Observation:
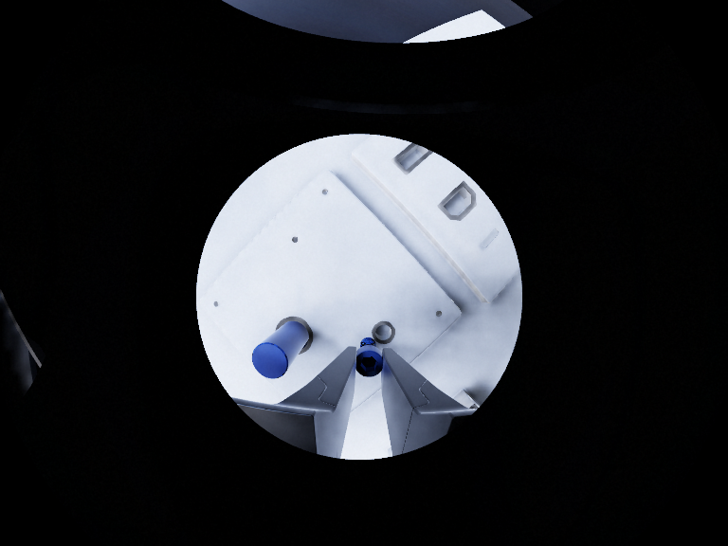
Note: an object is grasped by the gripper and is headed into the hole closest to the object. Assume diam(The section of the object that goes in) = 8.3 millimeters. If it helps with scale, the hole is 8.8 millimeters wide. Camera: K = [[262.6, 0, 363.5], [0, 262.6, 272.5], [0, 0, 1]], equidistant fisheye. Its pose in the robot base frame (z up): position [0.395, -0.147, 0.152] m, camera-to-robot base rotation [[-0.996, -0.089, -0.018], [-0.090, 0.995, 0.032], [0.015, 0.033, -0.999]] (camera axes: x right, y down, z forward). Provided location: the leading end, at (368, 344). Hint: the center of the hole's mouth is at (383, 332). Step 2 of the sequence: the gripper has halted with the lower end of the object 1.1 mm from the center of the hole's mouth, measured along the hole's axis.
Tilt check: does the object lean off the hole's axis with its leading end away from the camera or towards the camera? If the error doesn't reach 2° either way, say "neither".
neither
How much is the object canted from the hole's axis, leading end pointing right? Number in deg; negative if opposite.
1
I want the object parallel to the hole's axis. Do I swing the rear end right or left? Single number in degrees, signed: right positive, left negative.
1
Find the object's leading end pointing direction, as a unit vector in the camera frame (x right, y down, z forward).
[0.00, -0.04, 1.00]
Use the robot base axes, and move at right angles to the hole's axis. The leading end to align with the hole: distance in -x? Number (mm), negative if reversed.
7.8
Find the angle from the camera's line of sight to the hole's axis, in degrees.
16°
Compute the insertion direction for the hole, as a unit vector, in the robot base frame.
[0.00, 0.00, -1.00]
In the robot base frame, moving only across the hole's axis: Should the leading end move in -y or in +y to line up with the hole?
-y
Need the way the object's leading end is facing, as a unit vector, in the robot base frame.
[-0.01, -0.01, -1.00]
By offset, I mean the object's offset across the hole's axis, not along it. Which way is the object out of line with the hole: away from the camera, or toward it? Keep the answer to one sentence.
It is out of line away from the camera.
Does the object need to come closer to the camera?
Yes.
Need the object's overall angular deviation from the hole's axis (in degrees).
1°
